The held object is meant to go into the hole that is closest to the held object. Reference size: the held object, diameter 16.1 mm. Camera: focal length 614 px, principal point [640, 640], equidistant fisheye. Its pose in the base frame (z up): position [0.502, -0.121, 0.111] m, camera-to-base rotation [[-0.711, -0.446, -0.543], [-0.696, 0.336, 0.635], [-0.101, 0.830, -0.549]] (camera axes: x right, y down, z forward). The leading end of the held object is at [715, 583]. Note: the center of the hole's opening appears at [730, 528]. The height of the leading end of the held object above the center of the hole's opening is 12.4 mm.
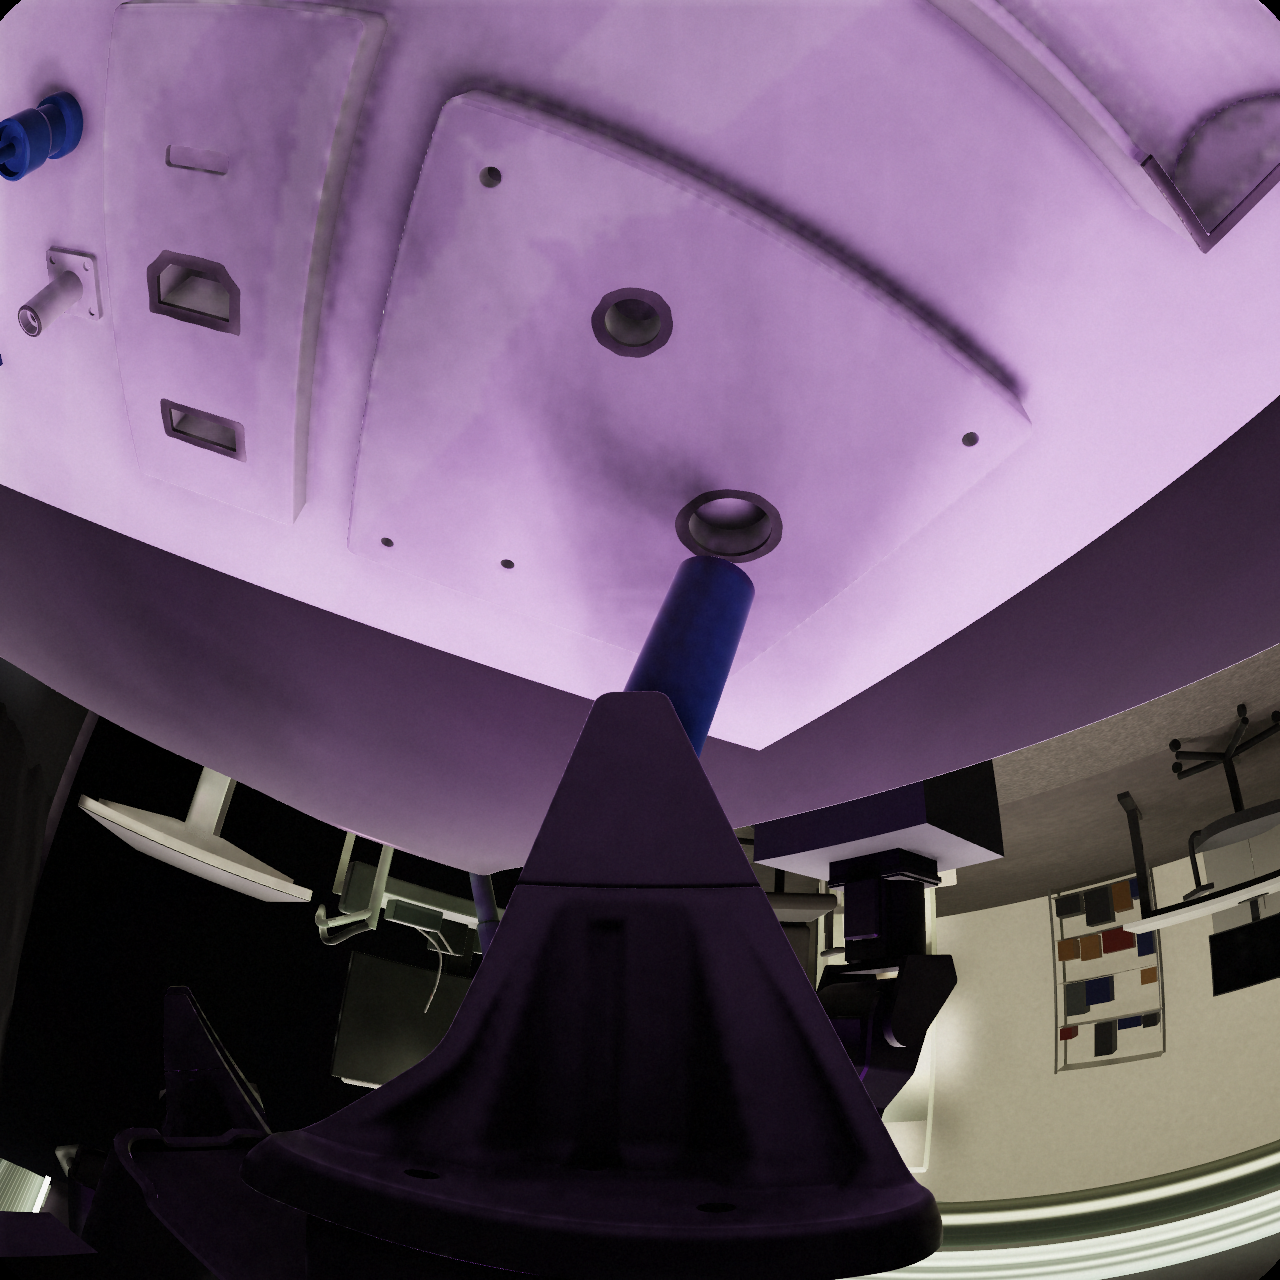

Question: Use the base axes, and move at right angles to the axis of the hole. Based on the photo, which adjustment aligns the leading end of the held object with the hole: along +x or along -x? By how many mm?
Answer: 0 mm
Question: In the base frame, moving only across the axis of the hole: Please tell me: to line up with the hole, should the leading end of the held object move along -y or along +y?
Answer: -y
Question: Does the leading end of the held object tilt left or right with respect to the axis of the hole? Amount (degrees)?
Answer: right, 15°
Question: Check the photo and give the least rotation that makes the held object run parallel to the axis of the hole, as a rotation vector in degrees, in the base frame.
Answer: [10, -11, 0]
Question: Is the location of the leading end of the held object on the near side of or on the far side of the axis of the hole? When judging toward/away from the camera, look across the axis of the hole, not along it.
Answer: far side
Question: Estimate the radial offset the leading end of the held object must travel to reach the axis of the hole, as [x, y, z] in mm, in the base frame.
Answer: [0.2, -3.7, 0.0]
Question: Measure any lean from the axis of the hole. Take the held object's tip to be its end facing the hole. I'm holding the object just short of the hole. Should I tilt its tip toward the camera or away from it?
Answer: Toward the camera.
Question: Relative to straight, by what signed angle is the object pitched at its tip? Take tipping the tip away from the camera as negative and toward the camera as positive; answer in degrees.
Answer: -2°
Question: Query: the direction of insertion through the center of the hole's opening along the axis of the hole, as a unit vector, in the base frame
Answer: [0.00, 0.00, -1.00]
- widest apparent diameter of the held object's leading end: 82 px
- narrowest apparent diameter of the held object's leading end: 51 px
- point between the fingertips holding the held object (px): [646, 730]
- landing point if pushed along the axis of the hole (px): [717, 536]
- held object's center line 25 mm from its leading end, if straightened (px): [711, 695]
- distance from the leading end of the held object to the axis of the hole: 4 mm
